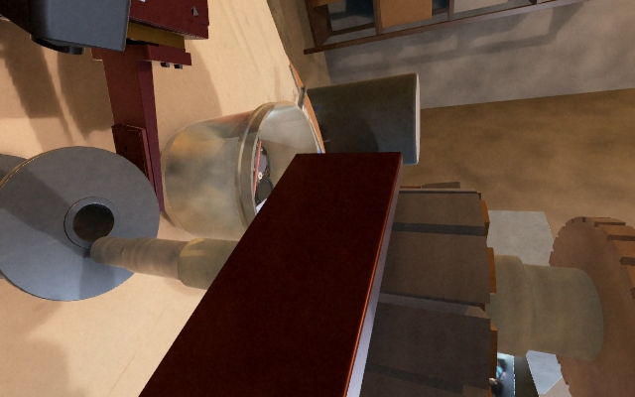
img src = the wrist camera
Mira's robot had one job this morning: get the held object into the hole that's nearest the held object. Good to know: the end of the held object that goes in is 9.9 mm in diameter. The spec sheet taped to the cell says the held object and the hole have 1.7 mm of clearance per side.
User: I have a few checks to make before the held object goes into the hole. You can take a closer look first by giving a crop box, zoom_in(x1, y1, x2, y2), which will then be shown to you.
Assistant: zoom_in(30, 180, 190, 340)
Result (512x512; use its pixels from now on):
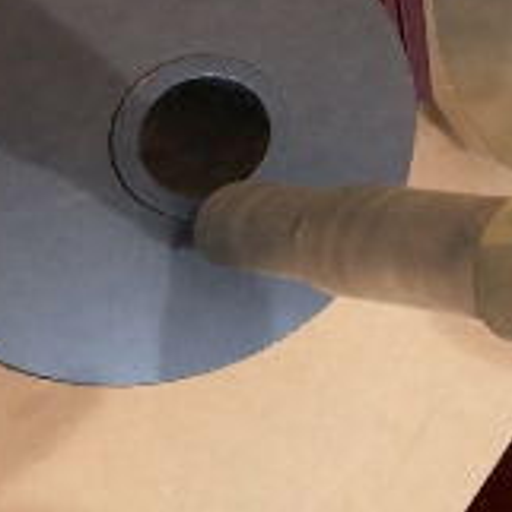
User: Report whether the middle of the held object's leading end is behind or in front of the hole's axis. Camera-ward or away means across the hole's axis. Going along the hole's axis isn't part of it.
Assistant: Behind
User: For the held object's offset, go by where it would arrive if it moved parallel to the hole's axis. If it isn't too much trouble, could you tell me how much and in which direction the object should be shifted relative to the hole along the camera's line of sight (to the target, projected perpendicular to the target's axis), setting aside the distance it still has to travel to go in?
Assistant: 3 mm toward the camera
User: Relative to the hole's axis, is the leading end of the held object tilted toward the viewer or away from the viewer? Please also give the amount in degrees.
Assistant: Away, 1 degree
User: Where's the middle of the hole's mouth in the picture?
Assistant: (208, 136)
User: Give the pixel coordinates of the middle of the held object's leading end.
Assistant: (236, 223)
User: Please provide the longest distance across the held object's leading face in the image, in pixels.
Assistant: 98 px
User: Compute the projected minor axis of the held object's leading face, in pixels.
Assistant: 81 px
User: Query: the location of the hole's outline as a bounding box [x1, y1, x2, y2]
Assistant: [139, 76, 270, 195]
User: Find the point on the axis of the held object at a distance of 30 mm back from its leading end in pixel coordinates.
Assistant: (424, 248)
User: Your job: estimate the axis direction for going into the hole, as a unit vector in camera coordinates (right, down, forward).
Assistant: [-0.93, -0.01, 0.37]
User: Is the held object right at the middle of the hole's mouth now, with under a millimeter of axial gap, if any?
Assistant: No
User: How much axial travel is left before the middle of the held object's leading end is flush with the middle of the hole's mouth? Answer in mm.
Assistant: 3 mm
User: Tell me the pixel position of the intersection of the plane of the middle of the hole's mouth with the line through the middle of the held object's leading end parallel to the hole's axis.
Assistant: (220, 221)
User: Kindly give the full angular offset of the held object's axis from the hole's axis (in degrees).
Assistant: 1 degree
